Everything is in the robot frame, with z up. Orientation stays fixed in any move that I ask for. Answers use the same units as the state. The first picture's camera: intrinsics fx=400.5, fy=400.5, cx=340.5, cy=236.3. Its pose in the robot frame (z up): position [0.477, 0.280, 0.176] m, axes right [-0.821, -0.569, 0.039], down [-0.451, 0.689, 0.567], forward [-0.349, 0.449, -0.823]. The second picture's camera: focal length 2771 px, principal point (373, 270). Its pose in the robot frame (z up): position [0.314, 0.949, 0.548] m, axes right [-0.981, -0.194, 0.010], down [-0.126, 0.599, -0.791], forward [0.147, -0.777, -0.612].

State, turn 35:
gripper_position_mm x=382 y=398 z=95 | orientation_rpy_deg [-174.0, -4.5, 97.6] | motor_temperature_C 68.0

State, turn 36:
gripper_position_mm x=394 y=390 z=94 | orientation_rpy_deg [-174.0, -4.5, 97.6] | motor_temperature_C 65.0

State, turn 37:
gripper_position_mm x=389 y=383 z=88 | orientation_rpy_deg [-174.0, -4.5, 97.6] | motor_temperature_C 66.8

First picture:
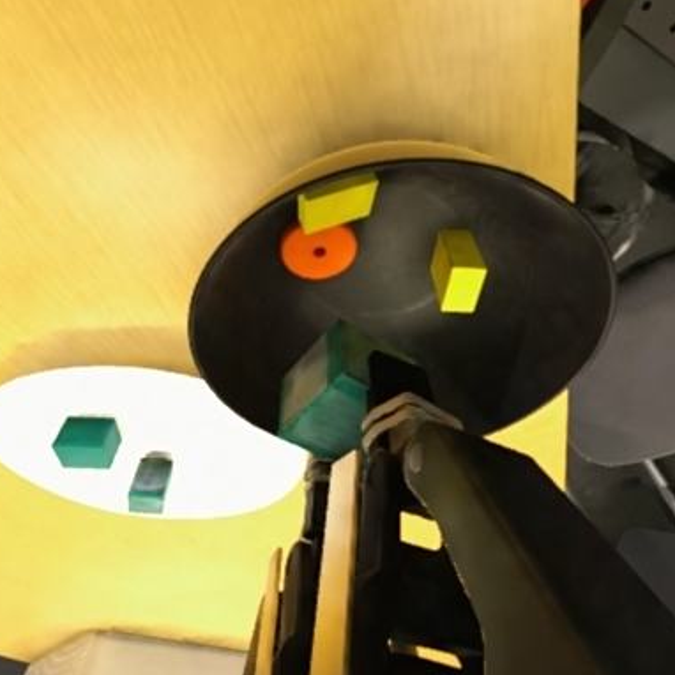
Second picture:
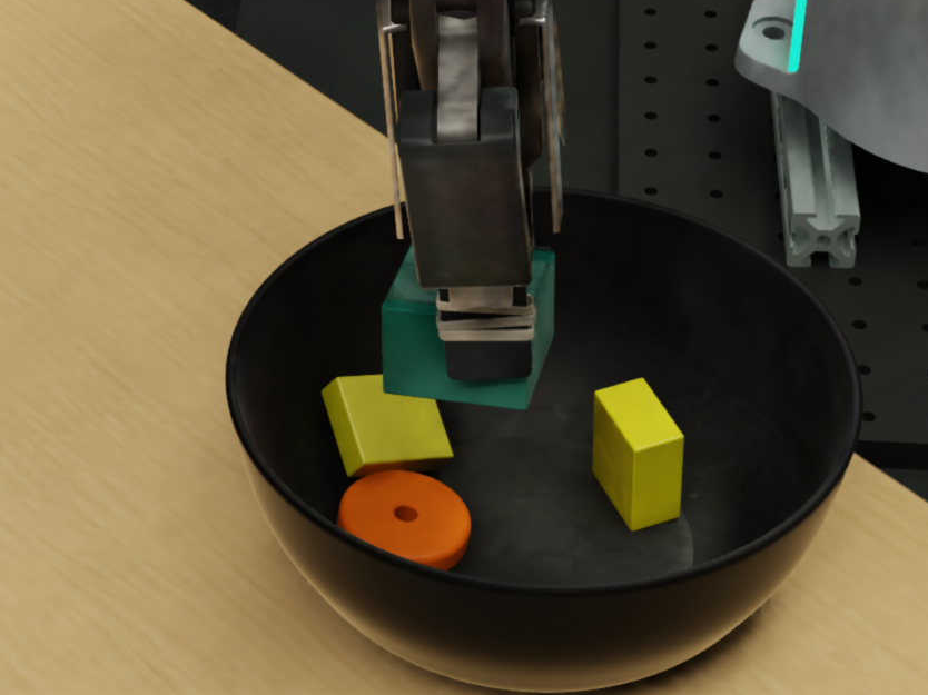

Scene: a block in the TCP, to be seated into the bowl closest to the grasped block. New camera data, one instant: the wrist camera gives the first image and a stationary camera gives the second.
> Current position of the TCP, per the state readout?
x=389 y=383 z=88
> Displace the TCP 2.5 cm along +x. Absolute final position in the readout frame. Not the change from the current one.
x=414 y=383 z=88
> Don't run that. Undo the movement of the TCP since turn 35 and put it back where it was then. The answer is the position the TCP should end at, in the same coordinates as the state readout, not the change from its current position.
x=382 y=398 z=95
